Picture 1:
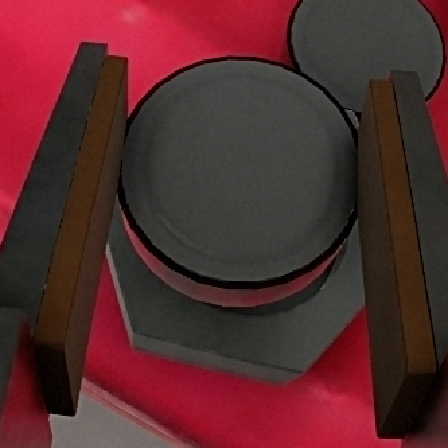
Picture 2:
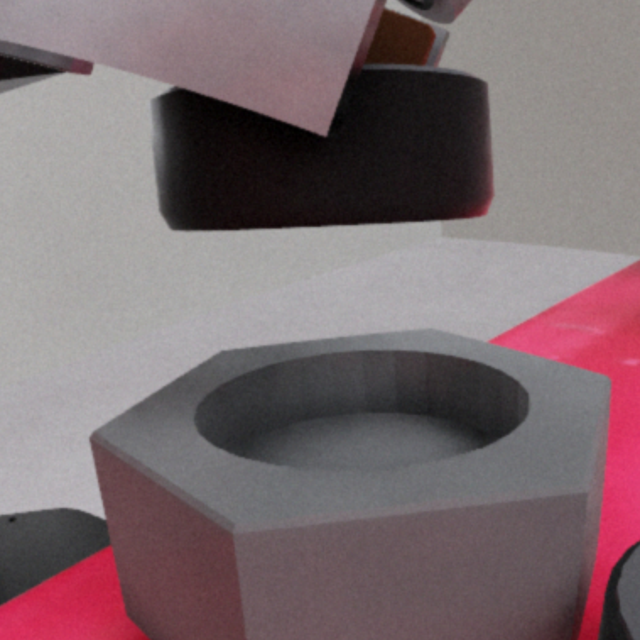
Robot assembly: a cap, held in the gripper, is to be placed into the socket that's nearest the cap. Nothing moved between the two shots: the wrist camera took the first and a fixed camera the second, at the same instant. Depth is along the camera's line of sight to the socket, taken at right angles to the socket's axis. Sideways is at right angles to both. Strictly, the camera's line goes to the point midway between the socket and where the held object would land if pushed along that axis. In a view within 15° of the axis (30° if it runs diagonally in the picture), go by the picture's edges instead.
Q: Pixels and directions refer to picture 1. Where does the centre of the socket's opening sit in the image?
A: [251, 216]
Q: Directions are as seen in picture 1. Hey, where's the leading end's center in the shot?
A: [236, 198]
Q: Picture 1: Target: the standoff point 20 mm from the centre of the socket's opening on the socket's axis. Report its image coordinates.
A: [269, 179]
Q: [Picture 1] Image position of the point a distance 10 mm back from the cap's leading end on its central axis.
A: [239, 175]
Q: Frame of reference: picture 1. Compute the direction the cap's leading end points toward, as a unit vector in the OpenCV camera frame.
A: [-0.10, 0.52, 0.85]
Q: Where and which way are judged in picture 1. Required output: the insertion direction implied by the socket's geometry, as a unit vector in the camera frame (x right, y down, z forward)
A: [-0.17, 0.50, 0.85]
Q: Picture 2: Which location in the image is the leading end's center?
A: [327, 216]
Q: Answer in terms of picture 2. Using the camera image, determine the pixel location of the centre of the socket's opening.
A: [361, 398]
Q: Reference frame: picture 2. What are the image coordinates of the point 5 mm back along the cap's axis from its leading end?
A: [324, 169]
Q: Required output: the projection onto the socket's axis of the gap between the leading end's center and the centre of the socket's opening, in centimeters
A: 1.86
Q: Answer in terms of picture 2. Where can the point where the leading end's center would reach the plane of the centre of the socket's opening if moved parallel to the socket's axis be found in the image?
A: [342, 383]
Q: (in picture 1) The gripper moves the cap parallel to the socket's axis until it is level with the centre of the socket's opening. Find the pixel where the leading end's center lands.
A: [222, 229]
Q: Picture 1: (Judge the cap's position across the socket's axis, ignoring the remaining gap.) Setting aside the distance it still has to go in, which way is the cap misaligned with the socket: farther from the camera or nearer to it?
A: Nearer
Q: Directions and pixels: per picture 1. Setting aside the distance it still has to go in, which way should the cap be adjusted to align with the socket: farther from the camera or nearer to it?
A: Farther
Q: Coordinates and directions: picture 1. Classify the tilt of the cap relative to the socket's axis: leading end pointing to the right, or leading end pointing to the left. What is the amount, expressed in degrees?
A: 4° right
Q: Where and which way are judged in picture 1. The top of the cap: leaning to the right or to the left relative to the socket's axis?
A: left
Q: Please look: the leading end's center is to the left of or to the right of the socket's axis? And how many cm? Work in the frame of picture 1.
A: 0.34 cm left
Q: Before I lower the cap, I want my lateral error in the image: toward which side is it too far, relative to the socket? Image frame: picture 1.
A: The left.
